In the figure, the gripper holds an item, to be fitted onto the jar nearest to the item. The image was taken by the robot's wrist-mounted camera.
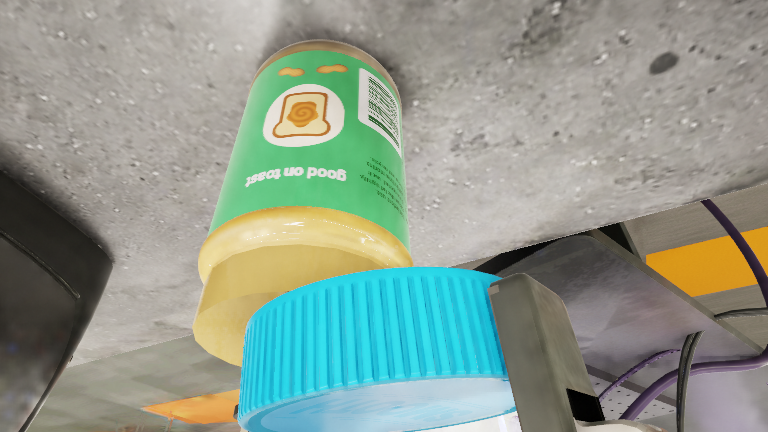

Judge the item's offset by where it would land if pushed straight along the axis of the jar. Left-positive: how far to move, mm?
24.4 mm
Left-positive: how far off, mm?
-24.4 mm
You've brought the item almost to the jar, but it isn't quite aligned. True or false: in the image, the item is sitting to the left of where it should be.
False
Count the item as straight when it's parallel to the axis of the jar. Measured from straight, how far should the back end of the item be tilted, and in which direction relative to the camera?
4.8°, toward the camera
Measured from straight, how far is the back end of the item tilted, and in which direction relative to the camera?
4.8°, away from the camera
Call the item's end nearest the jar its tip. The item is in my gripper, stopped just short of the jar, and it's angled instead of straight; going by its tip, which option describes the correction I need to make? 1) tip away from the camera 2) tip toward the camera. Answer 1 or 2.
1
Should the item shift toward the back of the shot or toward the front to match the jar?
Toward the back
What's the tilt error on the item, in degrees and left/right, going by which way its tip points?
4.9° left
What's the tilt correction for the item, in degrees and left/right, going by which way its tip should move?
4.9° right
